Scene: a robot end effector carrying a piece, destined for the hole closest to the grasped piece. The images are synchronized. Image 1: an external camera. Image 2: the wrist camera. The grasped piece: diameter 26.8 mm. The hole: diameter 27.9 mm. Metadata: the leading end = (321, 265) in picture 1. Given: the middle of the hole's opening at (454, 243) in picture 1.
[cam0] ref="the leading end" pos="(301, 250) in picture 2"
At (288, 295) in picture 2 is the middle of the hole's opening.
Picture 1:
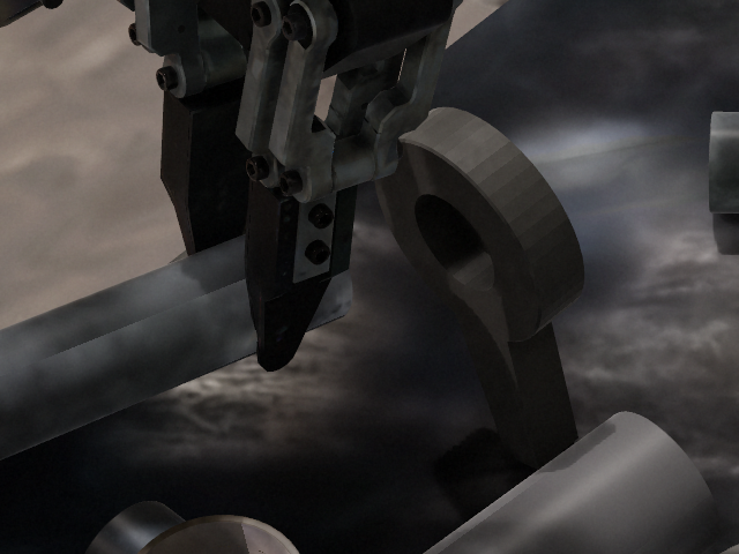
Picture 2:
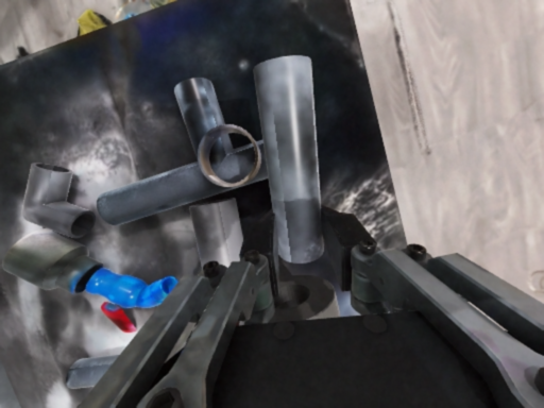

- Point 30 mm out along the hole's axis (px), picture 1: (361, 312)
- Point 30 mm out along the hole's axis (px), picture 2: (278, 251)
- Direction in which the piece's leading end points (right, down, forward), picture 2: [0.13, 0.94, 0.32]
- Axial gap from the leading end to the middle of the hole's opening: 29.4 mm
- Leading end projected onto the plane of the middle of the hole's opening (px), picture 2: (311, 296)
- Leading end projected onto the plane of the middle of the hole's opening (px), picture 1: (411, 198)
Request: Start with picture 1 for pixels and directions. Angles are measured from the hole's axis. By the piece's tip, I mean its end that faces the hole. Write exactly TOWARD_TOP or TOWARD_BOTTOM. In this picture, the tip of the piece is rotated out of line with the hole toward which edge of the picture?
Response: TOWARD_BOTTOM
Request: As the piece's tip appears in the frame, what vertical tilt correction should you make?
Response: Tip tilted up
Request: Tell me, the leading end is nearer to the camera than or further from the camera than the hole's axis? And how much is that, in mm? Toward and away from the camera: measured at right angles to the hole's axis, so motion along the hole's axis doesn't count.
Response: 4.1 mm further
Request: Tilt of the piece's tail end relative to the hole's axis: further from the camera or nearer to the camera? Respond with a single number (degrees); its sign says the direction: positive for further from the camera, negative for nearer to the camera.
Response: -6
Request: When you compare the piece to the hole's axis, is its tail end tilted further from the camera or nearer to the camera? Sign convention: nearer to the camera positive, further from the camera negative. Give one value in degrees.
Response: 6
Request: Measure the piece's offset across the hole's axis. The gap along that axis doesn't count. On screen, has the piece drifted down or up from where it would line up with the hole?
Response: Up
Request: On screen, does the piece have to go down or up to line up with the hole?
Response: Down
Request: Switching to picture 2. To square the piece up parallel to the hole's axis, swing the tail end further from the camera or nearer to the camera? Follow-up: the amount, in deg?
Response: 13° further
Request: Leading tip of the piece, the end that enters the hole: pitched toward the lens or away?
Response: Away
